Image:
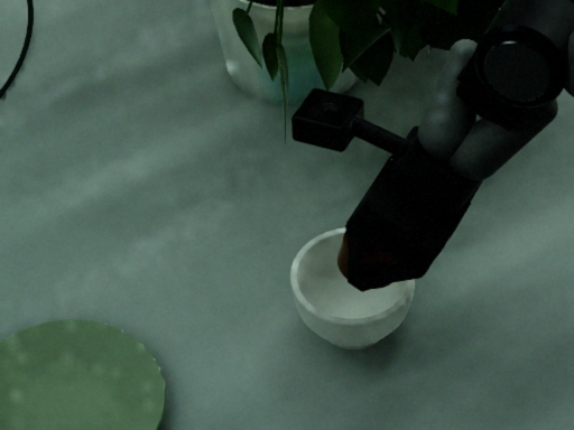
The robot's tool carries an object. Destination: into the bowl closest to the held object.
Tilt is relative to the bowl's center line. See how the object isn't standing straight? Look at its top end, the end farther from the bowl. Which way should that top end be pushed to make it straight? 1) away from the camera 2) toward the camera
2
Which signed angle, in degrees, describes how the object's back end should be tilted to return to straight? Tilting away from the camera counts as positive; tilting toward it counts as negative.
-3°
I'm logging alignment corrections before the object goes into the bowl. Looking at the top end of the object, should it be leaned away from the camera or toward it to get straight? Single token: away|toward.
toward
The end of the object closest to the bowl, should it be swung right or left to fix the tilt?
It should be swung right.
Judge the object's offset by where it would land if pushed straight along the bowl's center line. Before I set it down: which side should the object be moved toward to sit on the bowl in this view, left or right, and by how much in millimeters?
Left, 11.5 millimeters
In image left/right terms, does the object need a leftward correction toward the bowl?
Yes
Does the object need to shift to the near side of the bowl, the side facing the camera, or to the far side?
far
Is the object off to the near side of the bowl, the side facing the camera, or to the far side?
near
